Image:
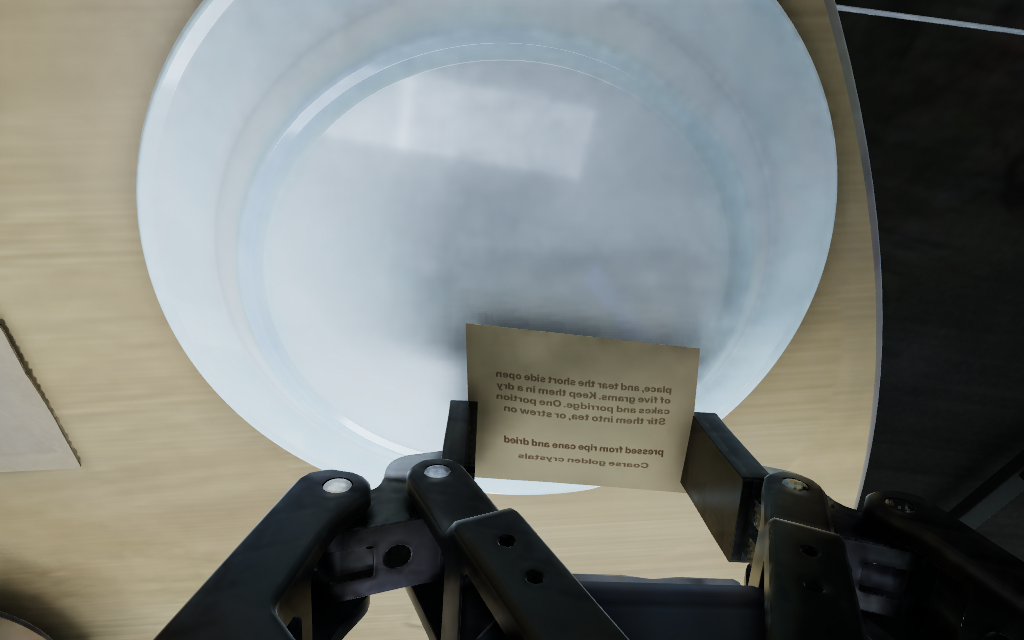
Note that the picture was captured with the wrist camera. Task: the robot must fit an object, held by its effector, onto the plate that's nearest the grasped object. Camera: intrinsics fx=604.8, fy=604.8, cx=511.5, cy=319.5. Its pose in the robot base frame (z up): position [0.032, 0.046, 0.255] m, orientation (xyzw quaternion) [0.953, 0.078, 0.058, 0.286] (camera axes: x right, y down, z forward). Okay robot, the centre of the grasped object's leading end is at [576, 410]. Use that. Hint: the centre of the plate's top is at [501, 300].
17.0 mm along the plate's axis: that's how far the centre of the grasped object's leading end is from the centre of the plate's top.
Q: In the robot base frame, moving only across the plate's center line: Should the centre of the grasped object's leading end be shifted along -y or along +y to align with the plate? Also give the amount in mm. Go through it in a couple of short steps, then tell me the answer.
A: Move right ≈ -15.1 mm, along [0.94, 0.34, 0.00]
Move to the far side ≈ -28.2 mm, along [0.34, -0.94, 0.00]
y: -15.1 × 0.34 + -28.2 × -0.94 = 21.4 mm
Final answer: +y, 21.4 mm

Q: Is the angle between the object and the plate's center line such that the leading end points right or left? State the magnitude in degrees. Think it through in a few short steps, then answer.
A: Leading end at [576, 410]
10 mm back along its center line: [580, 430]
If it were straight, that would be at [582, 436]
The difference has a component of 1.0 px left
At about 3.9 px/mm, that's 1.0 / 3.9 = 0.3 mm
Its tail end leans asin(0.3 / 10) = 2° that way, so its leading end points right
Final answer: right, 2°

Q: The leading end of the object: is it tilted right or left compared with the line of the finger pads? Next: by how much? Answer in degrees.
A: right, 2°

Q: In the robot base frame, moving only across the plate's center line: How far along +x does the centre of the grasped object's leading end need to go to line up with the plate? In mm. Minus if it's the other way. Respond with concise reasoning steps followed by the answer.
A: Move right ≈ -15.1 mm, along [0.94, 0.34, 0.00]
Move to the far side ≈ -28.2 mm, along [0.34, -0.94, 0.00]
x: -15.1 × 0.94 + -28.2 × 0.34 = -23.8 mm
Final answer: -23.8

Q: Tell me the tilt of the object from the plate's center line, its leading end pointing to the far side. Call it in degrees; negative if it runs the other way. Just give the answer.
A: 13

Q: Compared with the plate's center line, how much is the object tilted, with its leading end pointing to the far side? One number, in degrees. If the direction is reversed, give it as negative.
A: 13

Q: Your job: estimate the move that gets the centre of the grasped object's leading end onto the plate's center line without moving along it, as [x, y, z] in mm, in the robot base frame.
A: [-23.7, 21.4, 0.0]

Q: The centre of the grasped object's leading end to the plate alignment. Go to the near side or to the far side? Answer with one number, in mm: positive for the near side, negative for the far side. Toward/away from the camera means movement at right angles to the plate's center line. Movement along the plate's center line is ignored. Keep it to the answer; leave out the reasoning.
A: 28.2

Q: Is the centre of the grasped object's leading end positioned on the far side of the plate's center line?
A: yes

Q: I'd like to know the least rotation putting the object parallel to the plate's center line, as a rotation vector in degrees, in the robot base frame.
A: [11, 6, 0]

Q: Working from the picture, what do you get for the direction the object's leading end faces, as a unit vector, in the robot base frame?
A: [0.10, -0.20, -0.98]

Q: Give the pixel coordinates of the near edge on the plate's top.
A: [443, 18]

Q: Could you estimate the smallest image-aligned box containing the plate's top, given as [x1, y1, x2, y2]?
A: [230, 16, 758, 478]

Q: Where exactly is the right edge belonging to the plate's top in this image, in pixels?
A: [759, 255]

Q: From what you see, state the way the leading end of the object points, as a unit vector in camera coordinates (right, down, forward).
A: [-0.01, -0.37, 0.93]

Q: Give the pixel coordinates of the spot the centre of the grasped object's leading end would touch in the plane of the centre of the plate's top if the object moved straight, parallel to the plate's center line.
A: [567, 371]
